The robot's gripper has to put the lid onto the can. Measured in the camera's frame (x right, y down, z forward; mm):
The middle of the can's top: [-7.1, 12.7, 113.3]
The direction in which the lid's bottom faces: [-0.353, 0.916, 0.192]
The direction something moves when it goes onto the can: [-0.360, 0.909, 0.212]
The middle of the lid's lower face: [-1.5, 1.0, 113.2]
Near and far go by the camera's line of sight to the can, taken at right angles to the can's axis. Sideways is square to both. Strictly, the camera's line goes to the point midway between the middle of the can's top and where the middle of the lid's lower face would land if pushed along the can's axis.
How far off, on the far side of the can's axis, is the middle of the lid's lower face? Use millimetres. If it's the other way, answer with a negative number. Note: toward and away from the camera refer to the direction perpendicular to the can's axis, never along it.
2.7
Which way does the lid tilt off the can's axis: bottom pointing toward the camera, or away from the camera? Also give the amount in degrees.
toward, 1 deg
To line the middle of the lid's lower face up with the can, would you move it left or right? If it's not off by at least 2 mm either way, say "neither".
neither
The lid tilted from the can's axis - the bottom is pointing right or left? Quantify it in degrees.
right, 1 deg
